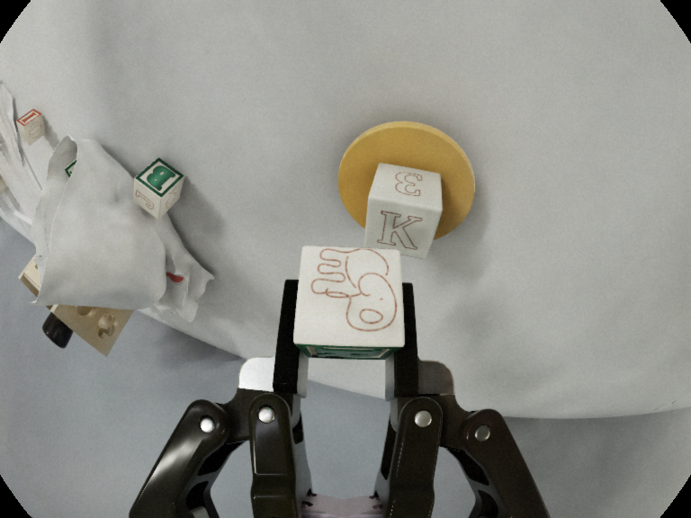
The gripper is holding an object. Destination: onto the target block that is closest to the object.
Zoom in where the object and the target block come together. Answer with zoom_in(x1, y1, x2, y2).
zoom_in(240, 160, 500, 420)
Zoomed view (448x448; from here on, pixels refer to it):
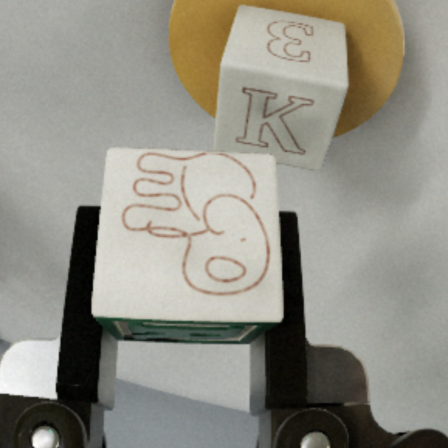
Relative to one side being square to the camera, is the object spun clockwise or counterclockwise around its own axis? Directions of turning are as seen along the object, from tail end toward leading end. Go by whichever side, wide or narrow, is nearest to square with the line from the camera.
clockwise
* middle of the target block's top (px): (275,122)
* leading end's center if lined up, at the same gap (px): (260,212)
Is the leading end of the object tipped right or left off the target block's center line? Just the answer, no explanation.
left
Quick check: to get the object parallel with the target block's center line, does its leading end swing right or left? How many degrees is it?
right, 13°
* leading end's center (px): (187,184)
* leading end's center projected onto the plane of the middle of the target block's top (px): (214,97)
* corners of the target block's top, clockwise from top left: (219,62), (350,86), (321,174), (211,153)
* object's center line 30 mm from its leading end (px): (184,332)
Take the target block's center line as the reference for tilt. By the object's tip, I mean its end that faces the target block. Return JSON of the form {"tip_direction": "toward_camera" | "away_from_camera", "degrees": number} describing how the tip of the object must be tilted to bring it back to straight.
{"tip_direction": "away_from_camera", "degrees": 14}
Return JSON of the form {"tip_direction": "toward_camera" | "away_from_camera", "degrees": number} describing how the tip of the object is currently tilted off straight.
{"tip_direction": "toward_camera", "degrees": 14}
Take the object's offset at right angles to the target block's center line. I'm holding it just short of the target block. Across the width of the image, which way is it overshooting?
To the left.
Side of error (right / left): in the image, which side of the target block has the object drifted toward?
Left
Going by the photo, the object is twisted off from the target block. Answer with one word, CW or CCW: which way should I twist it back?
CCW
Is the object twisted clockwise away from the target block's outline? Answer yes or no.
Yes
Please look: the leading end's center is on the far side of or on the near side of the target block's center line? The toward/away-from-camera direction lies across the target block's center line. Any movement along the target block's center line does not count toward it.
near side
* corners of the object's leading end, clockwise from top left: (106,143), (276,151), (249,214), (119,209)
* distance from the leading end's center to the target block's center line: 16.3 mm
